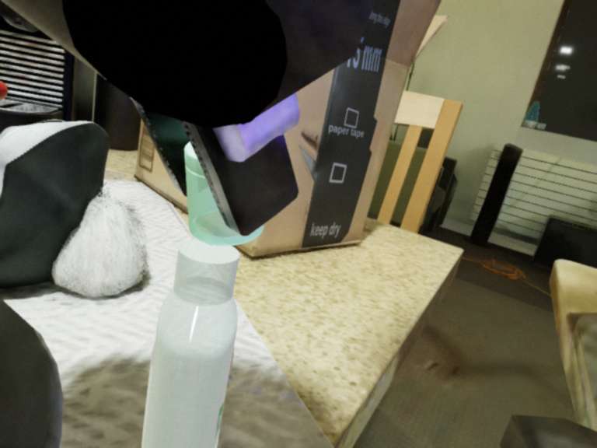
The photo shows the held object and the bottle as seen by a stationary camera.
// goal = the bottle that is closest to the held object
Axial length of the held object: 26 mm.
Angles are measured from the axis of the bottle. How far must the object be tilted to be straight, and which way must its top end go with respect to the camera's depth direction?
12 degrees, top end away from the camera

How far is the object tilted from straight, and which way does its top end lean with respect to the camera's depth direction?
12 degrees, top end toward the camera

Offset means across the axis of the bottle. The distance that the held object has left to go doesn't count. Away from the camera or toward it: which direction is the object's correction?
Toward the camera.

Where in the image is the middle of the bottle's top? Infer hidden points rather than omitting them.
[209, 250]

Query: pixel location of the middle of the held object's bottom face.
[226, 226]

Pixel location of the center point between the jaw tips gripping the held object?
[236, 193]

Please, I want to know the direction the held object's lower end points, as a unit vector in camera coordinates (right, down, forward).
[-0.07, 0.86, 0.50]

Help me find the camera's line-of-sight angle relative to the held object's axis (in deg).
59

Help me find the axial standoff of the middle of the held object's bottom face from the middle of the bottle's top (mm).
5

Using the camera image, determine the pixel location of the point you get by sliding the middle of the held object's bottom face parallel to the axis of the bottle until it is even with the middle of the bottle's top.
[224, 242]

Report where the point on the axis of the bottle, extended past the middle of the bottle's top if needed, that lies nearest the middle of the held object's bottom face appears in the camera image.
[212, 233]
